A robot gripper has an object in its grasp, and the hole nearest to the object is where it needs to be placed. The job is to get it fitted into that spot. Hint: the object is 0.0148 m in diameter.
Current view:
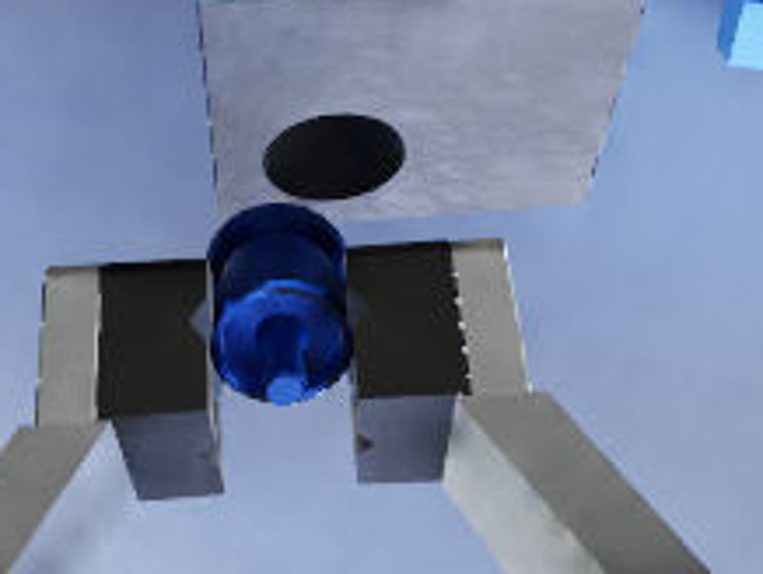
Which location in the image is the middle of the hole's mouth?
[334, 159]
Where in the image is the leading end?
[277, 264]
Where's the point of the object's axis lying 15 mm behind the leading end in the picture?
[281, 344]
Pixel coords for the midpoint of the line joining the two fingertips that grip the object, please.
[278, 273]
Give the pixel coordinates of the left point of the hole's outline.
[263, 167]
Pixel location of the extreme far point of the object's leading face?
[284, 325]
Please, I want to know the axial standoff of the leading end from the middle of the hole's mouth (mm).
16.9 mm
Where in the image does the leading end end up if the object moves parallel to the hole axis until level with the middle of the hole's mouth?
[265, 134]
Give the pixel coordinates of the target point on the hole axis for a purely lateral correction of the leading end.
[350, 286]
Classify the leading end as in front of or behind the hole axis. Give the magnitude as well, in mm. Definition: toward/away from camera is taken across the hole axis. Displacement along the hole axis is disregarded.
in front, 5.7 mm
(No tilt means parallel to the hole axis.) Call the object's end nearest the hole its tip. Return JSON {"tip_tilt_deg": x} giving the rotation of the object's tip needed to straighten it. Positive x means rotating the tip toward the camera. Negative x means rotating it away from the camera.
{"tip_tilt_deg": 28}
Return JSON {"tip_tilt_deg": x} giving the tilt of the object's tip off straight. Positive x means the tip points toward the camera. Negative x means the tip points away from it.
{"tip_tilt_deg": -28}
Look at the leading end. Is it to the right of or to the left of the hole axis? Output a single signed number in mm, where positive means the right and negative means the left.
-7.3
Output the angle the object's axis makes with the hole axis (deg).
28 degrees
